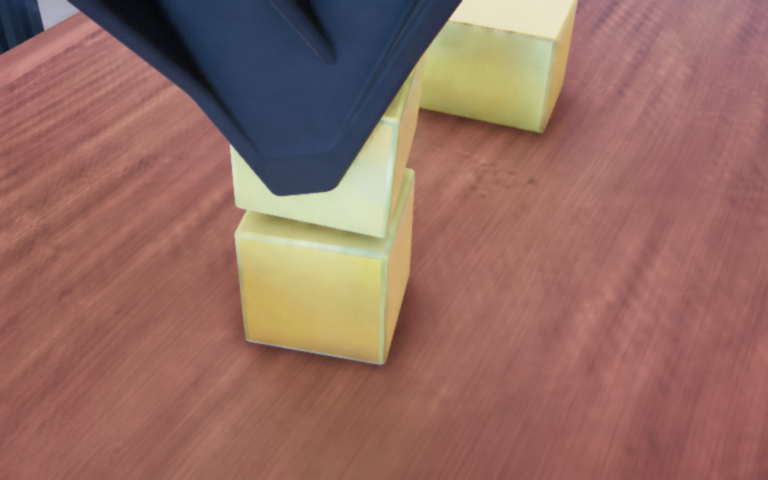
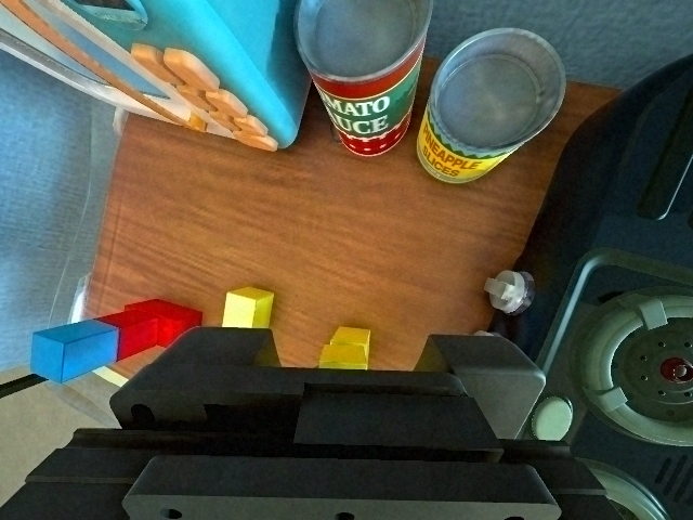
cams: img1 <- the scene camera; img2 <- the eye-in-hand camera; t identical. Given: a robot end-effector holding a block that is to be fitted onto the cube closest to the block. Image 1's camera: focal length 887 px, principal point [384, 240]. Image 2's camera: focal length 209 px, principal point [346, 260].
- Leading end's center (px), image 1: [329, 165]
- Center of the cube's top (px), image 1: [329, 198]
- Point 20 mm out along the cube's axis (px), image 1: [327, 110]
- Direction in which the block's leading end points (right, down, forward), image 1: [-0.07, 0.62, 0.78]
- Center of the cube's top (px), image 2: [347, 360]
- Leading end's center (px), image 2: [342, 364]
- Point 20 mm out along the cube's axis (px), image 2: [342, 375]
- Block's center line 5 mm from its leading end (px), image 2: [342, 367]
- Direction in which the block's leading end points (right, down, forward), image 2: [-0.01, 0.04, 1.00]
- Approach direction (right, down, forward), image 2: [0.18, -0.04, 0.98]
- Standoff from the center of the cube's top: 6.0 mm
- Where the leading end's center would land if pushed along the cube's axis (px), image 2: [344, 360]
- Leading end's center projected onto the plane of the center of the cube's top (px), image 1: [330, 190]

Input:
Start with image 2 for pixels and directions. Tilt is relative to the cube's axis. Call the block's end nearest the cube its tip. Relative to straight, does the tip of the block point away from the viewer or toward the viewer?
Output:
away

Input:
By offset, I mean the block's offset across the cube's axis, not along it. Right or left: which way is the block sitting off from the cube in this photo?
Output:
left

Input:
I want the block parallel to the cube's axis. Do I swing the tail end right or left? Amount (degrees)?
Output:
Left, 9°

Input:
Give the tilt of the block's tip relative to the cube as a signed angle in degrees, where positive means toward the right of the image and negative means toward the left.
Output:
-9°

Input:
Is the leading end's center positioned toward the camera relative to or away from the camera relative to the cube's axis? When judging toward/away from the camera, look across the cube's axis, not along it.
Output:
Away

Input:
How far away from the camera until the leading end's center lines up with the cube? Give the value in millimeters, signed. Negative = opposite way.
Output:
-1.2

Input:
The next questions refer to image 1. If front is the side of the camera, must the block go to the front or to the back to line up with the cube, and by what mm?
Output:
To the front, 2.6 mm.

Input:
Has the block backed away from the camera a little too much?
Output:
Yes

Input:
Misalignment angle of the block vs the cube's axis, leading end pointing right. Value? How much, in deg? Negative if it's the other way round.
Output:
-2
